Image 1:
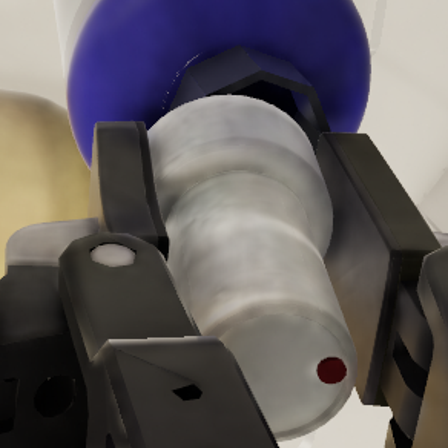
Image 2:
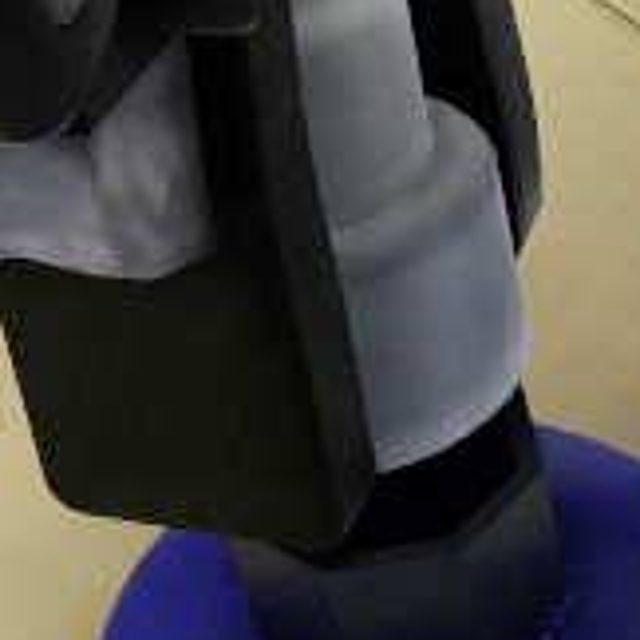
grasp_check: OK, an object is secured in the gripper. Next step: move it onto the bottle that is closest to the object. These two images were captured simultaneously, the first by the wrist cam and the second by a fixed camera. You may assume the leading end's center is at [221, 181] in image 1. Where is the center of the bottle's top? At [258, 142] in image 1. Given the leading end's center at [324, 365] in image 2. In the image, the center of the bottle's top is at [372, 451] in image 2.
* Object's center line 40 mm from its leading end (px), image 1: [275, 336]
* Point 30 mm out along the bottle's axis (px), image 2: [288, 98]
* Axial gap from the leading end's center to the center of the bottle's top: 2.1 mm
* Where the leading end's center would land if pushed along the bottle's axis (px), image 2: [329, 386]
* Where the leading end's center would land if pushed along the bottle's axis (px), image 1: [217, 175]
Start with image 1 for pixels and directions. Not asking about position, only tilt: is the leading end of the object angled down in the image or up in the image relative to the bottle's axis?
Up
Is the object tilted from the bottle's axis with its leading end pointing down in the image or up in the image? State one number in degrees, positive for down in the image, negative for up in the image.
-2
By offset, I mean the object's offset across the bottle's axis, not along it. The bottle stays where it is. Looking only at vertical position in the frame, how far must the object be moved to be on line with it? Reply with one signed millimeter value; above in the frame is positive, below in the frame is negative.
+5.0 mm
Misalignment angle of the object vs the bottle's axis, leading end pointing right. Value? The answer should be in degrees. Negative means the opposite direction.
6
